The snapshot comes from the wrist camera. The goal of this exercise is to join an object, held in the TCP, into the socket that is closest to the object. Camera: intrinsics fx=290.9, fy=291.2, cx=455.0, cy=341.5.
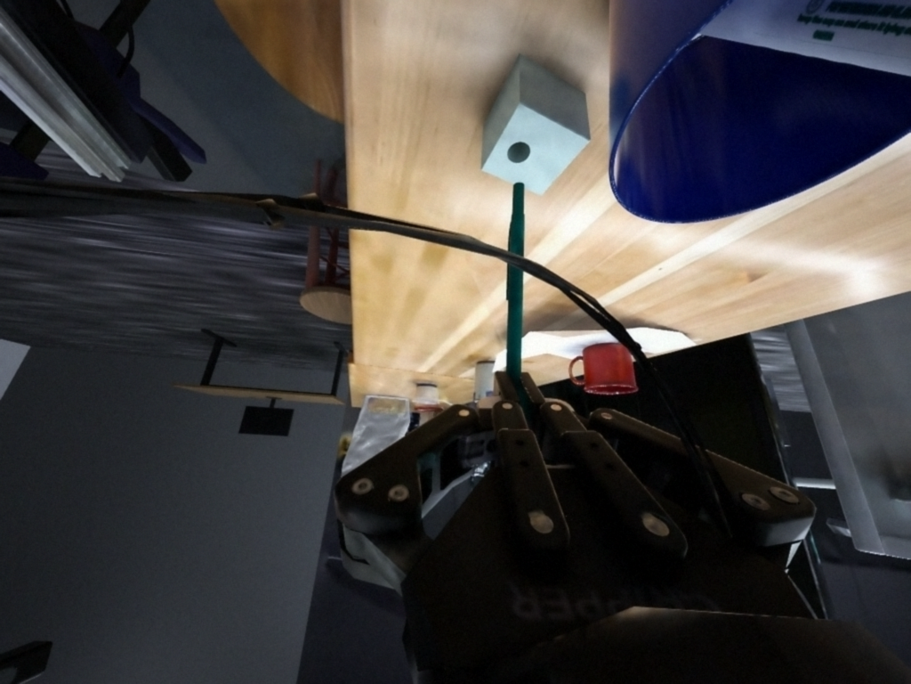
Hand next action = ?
Tilt the object's rear end 20° to the near side, pivoting on its leading end. Then slide it straight in.

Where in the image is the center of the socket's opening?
(518, 152)

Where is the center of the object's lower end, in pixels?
(518, 184)

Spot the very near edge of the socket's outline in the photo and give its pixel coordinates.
(518, 141)

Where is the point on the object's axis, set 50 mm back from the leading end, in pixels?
(515, 279)

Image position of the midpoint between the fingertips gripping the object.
(509, 386)

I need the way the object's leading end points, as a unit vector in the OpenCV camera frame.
[0.02, -1.00, -0.03]

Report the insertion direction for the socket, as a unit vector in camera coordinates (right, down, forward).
[0.07, -0.95, 0.32]

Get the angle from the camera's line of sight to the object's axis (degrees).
64°

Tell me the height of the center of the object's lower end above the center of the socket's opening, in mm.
20 mm

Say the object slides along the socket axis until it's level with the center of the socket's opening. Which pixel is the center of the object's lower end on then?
(518, 155)
